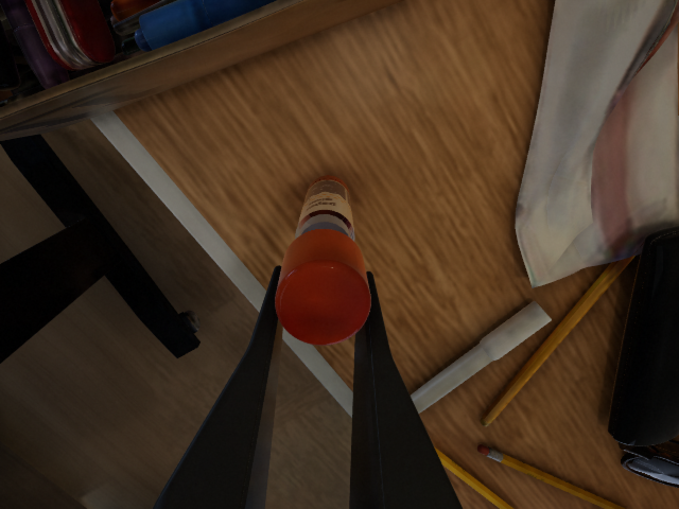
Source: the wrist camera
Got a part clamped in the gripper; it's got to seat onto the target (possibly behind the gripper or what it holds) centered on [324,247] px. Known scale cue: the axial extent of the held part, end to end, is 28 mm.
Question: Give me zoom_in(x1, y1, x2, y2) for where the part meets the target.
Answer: zoom_in(250, 170, 410, 330)
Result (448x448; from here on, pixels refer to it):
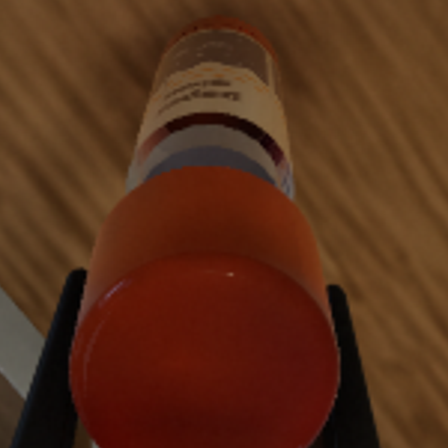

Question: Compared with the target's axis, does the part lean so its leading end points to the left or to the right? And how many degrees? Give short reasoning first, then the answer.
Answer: Leading end at (205, 272)
20 mm back along its center line: (209, 349)
If it were straight, that would be at (204, 348)
The difference has a component of 4.9 px to the right
At about 9.8 px/mm, that's 4.9 / 9.8 = 0.5 mm
Its rear end leans asin(0.5 / 20) = 1° that way, so its leading end points to the left
Answer: Left, 1°

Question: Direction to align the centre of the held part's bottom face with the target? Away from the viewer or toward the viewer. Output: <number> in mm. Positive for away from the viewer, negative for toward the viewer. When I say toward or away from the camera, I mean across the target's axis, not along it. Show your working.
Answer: Leading end at (205, 272), target at (209, 218)
Gap along the axis ≈ 31.6 mm
Pushed straight on, it lands at (207, 185)
Its miss has a component of 32.7 px toward the viewer
Scale that way ≈ 6.59 px/mm
Offset = 32.7 / 6.59 = 5.0 mm
Answer: 5.0

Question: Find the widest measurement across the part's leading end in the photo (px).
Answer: 229 px

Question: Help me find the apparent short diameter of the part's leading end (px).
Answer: 208 px

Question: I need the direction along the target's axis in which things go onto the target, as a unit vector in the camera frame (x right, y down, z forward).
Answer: [-0.03, -0.36, 0.93]

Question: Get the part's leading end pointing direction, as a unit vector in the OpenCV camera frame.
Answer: [-0.05, -0.37, 0.93]

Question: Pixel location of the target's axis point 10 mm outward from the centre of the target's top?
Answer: (208, 244)
